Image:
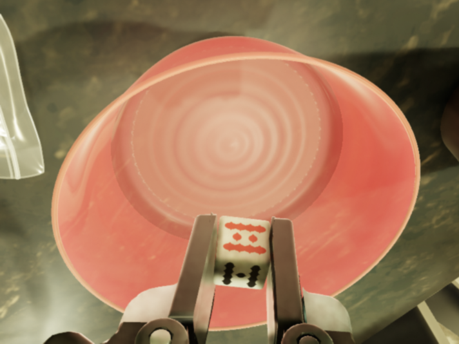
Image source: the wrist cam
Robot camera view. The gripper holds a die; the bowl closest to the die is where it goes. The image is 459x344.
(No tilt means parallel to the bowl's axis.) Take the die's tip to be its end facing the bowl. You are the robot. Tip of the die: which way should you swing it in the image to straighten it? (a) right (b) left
b

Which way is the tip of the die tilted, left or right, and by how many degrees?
Right, 12.9 degrees

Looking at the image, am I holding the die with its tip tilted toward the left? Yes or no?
No

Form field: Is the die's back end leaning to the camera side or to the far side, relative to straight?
The back end leans 6.1° to the far side.

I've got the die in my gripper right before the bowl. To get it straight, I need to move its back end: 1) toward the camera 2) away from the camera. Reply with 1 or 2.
1

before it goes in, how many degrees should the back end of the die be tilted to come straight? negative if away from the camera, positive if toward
+6.1°

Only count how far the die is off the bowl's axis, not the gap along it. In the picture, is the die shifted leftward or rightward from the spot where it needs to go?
It's shifted leftward.

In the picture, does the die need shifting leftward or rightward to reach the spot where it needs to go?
It needs shifting rightward.
